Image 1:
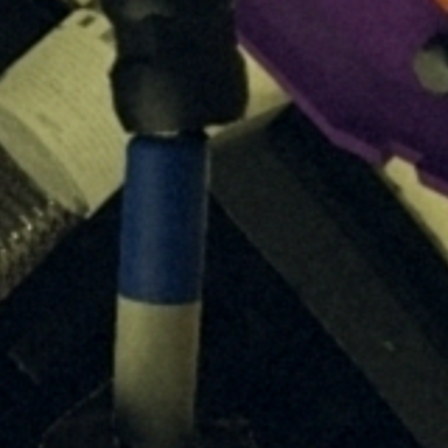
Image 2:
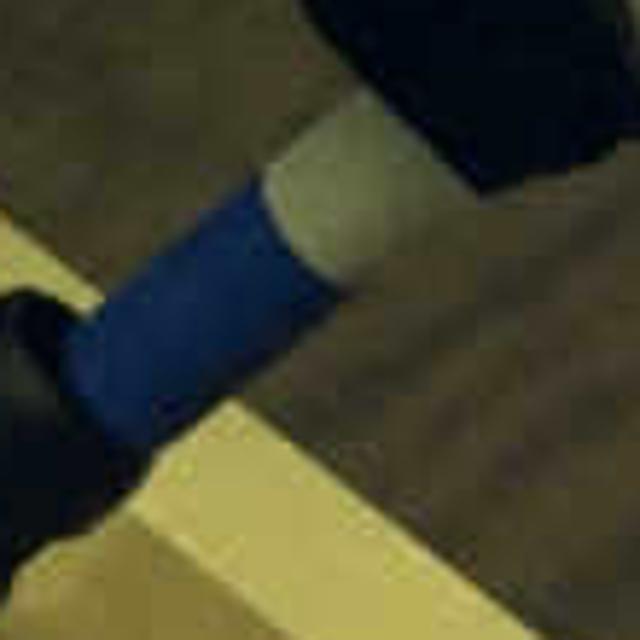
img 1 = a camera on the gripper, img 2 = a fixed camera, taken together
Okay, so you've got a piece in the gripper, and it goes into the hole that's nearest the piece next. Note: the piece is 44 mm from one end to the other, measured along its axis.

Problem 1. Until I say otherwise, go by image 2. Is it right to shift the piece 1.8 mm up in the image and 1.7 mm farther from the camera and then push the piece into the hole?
No. Tilt the piece's tail end 10° farther from the camera, pivoting on its leading end. Then make that move, and guide it straight in.
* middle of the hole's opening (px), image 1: (184, 125)
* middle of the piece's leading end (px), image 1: (168, 137)
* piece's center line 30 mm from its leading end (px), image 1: (152, 410)
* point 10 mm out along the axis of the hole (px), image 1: (196, 220)
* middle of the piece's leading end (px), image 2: (114, 392)
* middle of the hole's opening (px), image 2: (86, 373)
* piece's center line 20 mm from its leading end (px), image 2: (360, 193)
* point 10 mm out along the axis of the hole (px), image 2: (214, 264)
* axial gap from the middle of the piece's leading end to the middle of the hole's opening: 1.1 mm
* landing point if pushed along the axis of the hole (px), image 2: (99, 405)
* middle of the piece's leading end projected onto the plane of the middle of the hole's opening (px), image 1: (167, 126)
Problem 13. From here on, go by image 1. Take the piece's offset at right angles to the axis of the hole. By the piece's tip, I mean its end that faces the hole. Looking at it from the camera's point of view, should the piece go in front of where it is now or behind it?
front
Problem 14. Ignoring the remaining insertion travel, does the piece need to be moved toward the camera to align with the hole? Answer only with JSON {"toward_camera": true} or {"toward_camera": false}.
{"toward_camera": true}
